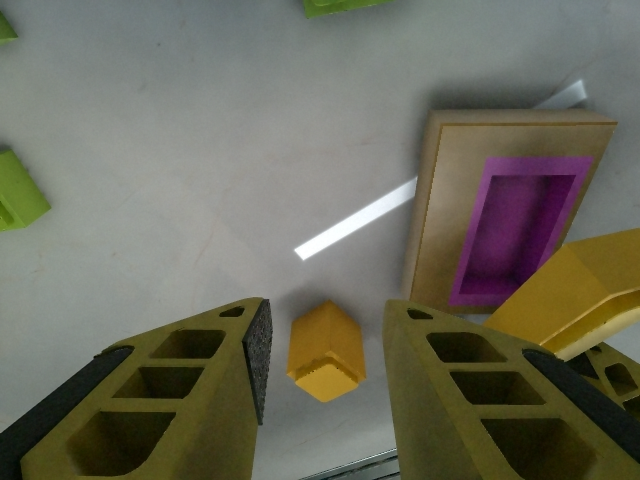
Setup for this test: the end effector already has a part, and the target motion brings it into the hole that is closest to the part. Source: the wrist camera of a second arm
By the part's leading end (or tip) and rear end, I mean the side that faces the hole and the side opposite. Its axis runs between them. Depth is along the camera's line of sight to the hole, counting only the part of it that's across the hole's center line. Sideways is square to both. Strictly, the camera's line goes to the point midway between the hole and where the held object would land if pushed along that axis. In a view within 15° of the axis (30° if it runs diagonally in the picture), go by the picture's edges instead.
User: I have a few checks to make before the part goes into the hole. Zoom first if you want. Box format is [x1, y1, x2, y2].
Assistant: [360, 130, 640, 410]
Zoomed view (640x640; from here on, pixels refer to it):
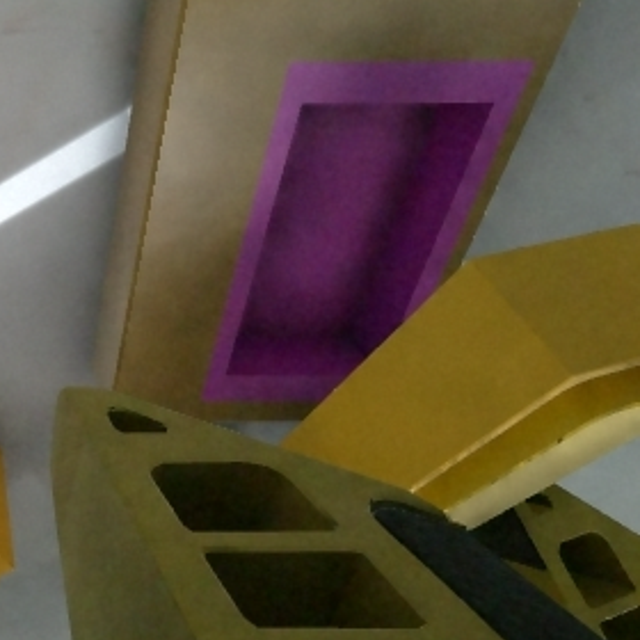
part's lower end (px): [423, 356]
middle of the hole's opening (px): [344, 254]
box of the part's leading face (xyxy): [265, 222, 637, 456]
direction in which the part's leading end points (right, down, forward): [-0.28, -0.76, 0.58]
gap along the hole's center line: 31 mm
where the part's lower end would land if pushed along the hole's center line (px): [345, 255]

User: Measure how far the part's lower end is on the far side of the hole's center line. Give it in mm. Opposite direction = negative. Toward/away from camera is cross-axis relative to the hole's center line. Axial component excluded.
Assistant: 0

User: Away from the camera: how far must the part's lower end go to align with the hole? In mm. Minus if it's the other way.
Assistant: 0

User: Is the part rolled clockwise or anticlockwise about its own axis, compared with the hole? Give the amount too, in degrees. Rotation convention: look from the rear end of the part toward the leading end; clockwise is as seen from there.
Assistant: 3.7 degrees clockwise

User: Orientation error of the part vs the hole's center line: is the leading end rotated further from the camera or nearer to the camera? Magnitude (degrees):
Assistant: 25.2 degrees nearer
